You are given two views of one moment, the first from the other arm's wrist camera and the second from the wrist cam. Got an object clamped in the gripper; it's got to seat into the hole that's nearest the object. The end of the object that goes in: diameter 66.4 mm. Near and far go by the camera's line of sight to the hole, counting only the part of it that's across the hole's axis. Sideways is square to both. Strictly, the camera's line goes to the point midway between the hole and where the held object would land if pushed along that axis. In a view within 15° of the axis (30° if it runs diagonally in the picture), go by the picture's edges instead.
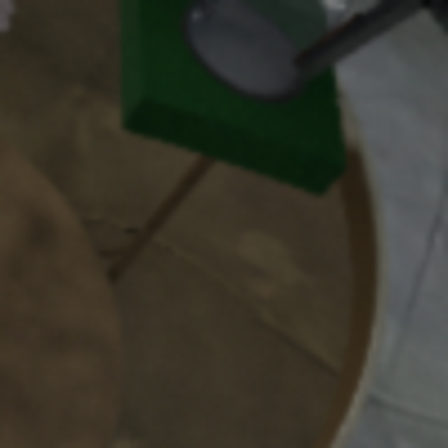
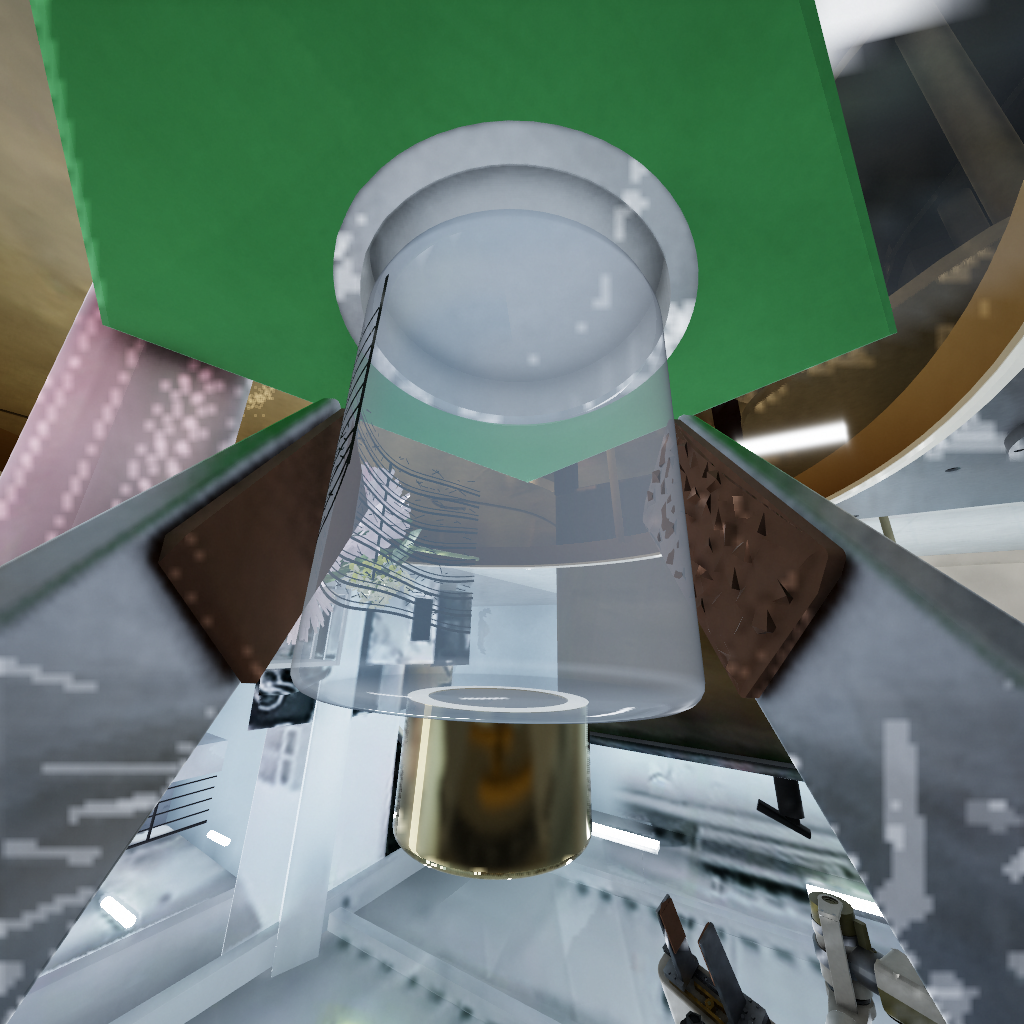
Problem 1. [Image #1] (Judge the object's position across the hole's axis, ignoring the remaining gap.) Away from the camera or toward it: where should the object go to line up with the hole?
Away from it

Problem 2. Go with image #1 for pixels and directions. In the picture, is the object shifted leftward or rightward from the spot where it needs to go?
It's shifted leftward.

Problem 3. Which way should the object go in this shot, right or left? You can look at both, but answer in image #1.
It should go right.

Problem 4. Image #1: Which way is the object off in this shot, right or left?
It's off to the left.
